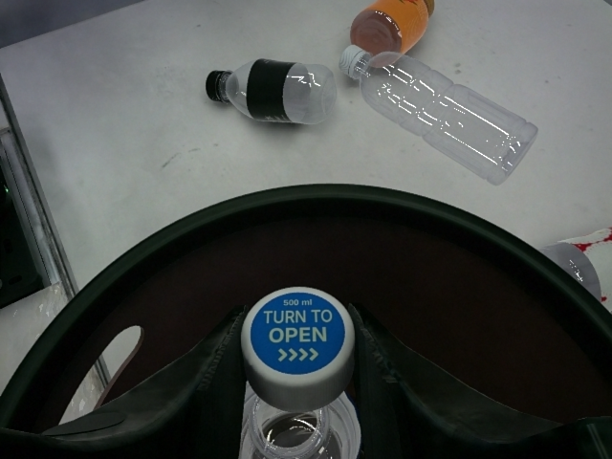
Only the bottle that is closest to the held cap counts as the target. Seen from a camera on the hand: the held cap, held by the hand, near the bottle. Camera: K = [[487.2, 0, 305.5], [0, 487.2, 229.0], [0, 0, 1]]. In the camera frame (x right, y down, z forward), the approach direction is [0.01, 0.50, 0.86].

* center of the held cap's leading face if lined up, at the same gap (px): [281, 387]

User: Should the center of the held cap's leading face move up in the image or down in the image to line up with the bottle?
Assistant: down
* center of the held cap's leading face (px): [299, 359]
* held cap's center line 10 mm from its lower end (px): [298, 340]
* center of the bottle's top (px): [287, 413]

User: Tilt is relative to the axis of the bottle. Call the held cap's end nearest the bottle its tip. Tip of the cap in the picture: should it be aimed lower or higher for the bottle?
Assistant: higher

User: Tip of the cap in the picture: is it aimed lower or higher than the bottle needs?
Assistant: lower
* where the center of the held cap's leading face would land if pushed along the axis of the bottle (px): [301, 391]
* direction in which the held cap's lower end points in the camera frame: [0.02, 0.69, 0.72]
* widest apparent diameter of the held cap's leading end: 110 px
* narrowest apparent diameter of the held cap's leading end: 99 px
